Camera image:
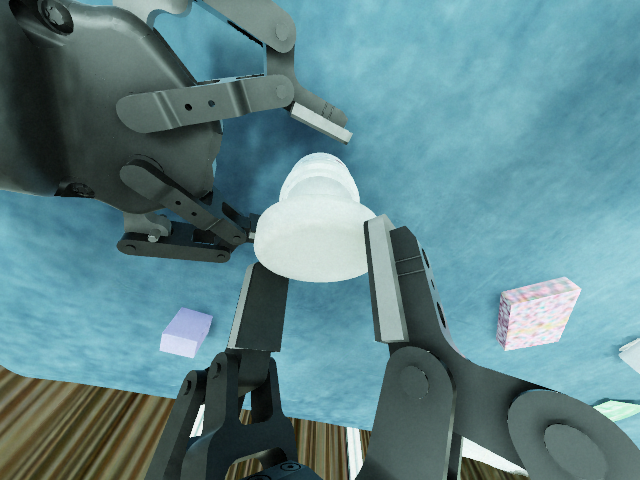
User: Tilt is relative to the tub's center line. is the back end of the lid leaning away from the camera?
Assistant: yes
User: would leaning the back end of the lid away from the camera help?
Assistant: no
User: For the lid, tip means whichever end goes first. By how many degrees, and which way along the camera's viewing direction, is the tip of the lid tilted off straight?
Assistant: 25° toward the camera
